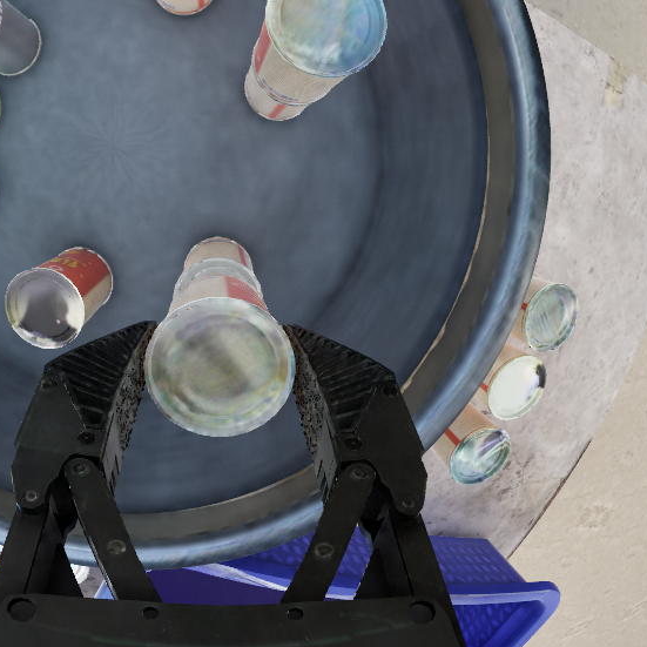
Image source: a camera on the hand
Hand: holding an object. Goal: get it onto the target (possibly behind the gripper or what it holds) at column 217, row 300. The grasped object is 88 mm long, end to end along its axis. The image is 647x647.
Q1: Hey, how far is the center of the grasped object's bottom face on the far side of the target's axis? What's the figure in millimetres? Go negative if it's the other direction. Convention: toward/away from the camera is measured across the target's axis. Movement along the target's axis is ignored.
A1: +2
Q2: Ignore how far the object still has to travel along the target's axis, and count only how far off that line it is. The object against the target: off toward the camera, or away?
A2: away
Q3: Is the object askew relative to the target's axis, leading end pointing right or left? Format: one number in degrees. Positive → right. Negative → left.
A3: 0
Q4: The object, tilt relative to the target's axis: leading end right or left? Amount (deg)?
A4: 0°
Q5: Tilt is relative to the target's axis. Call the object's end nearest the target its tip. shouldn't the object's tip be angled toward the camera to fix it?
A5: yes
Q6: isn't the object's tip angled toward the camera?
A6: no
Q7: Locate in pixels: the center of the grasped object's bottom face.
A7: (218, 321)
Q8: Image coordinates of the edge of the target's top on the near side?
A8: (218, 257)
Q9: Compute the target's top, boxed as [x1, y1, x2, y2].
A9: [173, 257, 262, 342]
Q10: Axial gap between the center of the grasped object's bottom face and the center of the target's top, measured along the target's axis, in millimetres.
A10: Can't tell exactly at this size: about 20 to 50 mm. A closer look would settle it.
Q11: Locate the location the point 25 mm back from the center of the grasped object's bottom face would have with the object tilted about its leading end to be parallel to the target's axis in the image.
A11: (218, 337)
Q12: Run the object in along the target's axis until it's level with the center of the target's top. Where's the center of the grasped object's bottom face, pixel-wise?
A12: (218, 304)
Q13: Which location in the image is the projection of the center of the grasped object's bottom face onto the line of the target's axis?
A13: (217, 316)
